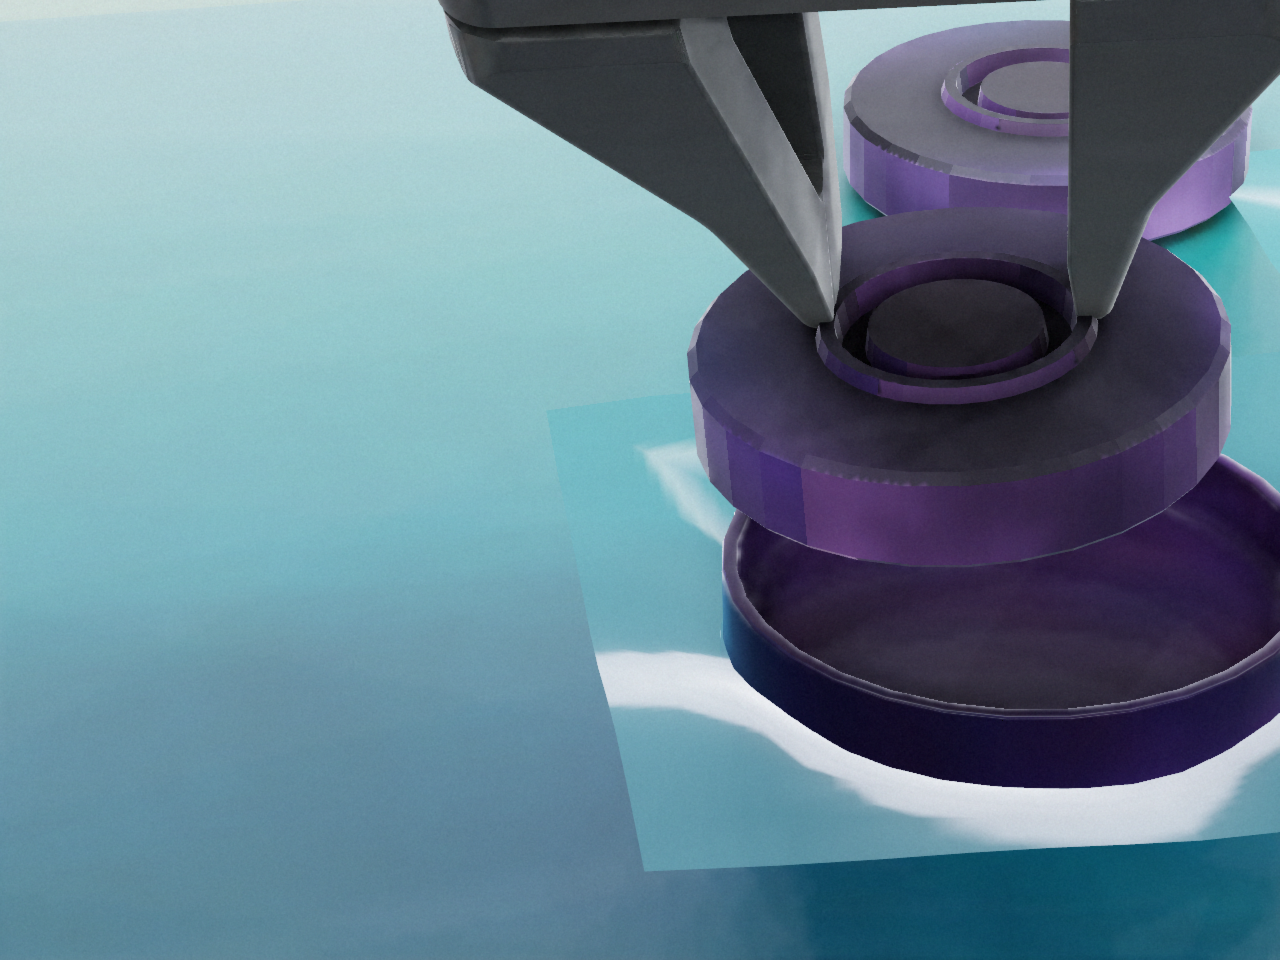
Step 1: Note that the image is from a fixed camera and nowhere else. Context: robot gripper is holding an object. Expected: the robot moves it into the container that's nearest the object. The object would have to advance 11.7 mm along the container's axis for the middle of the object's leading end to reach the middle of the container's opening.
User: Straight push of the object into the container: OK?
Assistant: No. Tilt the object's tail end 4° right and 3° away from the camera, pivoting on its leading end. Shift the object 6.2 mm right and 4.1 mm toward the camera. Then push it straight in.
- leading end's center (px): [961, 431]
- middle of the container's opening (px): [1018, 550]
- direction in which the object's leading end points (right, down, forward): [0.10, 0.84, 0.53]
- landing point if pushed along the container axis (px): [959, 528]
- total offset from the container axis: 7.4 mm
